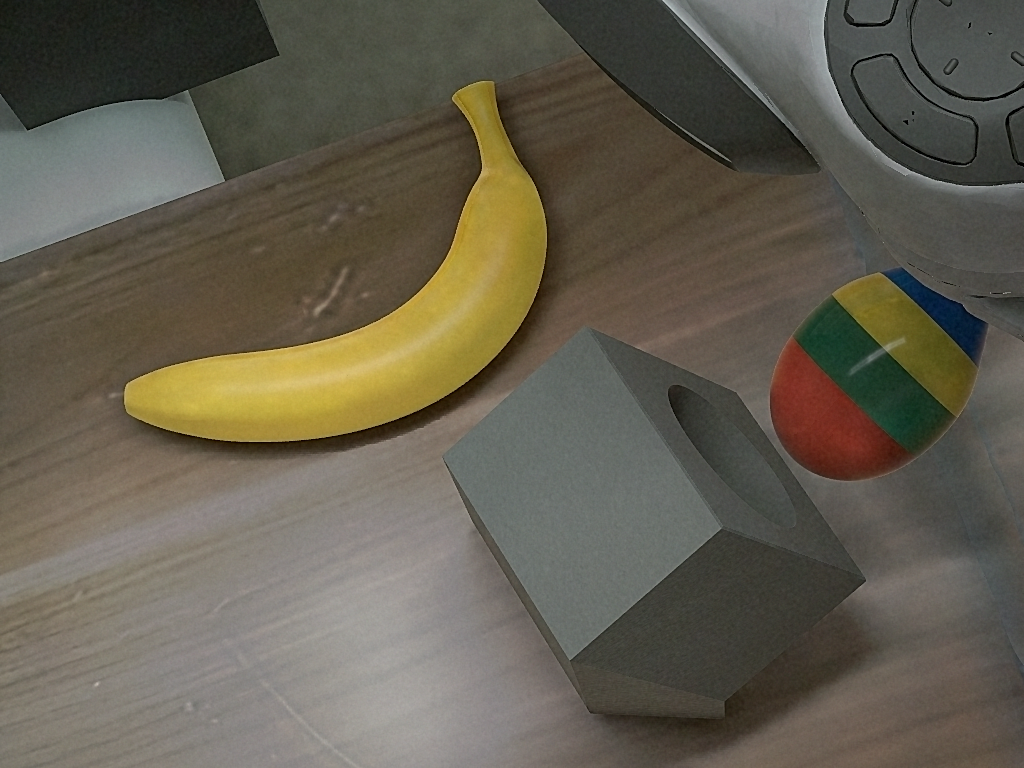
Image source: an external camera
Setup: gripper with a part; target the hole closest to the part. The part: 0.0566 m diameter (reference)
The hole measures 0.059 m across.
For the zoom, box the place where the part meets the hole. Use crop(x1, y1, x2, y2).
crop(514, 110, 1024, 620)
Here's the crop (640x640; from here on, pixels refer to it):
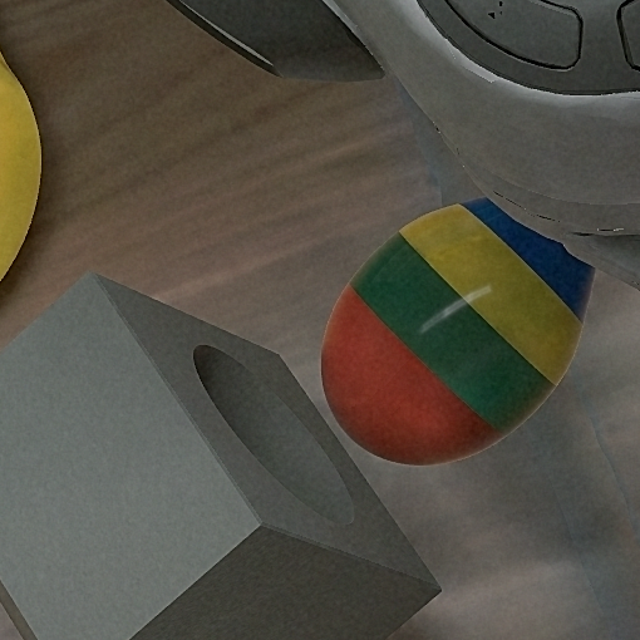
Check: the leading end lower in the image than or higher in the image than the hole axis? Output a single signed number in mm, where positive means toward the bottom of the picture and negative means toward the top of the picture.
13.4
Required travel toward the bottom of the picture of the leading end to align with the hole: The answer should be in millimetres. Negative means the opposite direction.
-13.4
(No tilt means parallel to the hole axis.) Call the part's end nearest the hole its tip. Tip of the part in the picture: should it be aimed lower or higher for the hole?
higher
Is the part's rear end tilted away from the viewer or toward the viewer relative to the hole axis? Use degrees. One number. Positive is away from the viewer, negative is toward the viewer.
11
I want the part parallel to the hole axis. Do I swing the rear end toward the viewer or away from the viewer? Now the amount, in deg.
toward, 11°
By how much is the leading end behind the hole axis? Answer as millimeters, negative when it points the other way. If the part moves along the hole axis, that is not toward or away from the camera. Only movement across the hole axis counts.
1.2
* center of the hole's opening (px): (274, 434)
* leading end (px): (350, 438)
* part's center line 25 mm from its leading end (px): (420, 366)
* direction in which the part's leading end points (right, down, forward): [-0.69, 0.72, 0.09]
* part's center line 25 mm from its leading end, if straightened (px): (424, 374)
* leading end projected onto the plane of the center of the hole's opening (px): (310, 473)
